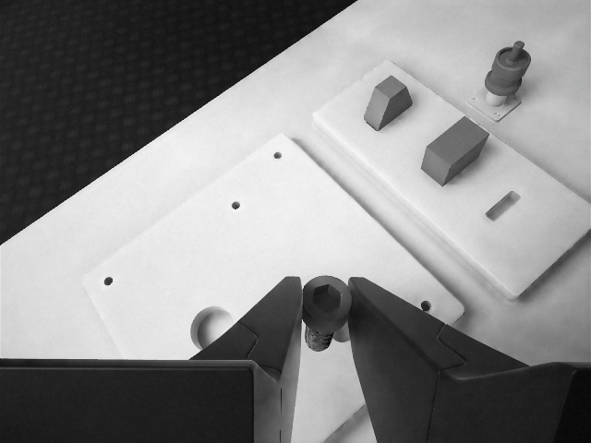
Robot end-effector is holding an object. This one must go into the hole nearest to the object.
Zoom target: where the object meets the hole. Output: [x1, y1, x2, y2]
[240, 270, 390, 420]
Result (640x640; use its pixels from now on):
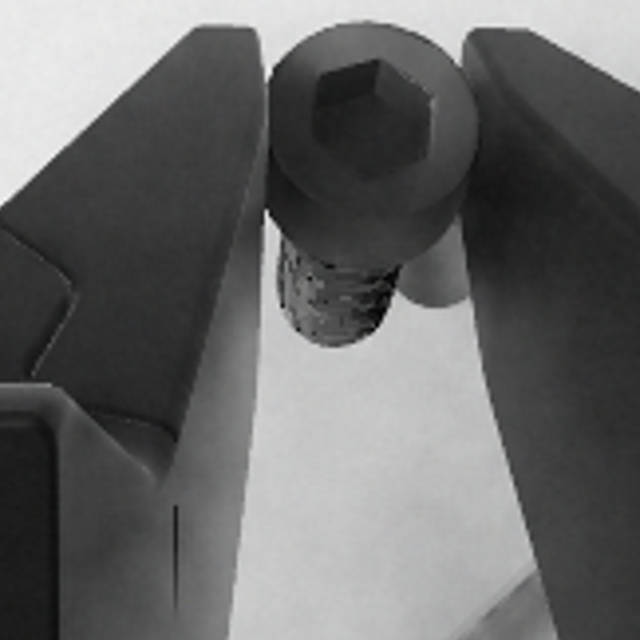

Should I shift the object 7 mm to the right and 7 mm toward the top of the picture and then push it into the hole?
No. Swing the object's top 10° to the left and 11° toward the bottom of the picture, pivoting on its lower end. Then make that move, and slide it straight in.

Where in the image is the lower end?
(333, 289)

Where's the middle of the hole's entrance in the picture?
(437, 253)

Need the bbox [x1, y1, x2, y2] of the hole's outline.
[384, 201, 489, 307]

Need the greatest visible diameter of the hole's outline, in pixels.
107

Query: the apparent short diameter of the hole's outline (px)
103

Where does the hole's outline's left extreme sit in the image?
(384, 254)

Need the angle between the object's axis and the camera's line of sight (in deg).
21

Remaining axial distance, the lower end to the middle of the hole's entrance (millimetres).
Can't tell exactly when looking along the axis: probably 16 to 32 mm. A look from the side would settle it.
